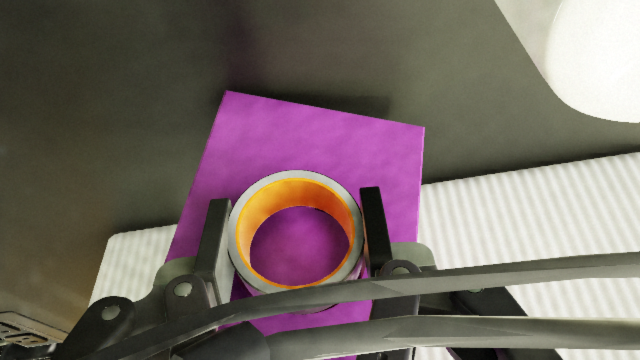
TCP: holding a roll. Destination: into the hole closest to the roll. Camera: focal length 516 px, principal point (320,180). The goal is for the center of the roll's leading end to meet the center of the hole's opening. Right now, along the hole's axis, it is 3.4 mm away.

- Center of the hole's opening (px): (299,248)
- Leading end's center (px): (300,252)
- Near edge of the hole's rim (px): (289,315)
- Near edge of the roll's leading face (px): (291,315)
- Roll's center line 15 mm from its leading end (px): (298,238)
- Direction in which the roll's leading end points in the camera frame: [0.00, 0.44, 0.90]
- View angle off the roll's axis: 18°
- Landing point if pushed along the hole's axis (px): (299,255)
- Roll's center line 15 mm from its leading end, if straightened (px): (302,234)
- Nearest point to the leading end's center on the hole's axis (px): (299,244)
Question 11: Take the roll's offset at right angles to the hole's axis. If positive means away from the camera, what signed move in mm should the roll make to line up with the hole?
+3.2 mm
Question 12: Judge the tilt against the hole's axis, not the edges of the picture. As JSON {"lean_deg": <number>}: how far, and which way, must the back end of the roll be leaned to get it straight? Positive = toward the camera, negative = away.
{"lean_deg": -7}
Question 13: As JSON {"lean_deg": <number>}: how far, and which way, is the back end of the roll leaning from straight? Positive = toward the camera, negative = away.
{"lean_deg": 7}
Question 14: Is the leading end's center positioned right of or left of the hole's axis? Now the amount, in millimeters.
Right, 0.5 mm
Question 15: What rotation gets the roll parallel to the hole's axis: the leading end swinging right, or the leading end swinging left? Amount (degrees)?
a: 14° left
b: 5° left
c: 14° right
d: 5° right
b
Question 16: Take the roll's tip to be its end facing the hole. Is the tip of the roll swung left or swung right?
It's swung right.
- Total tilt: 8°
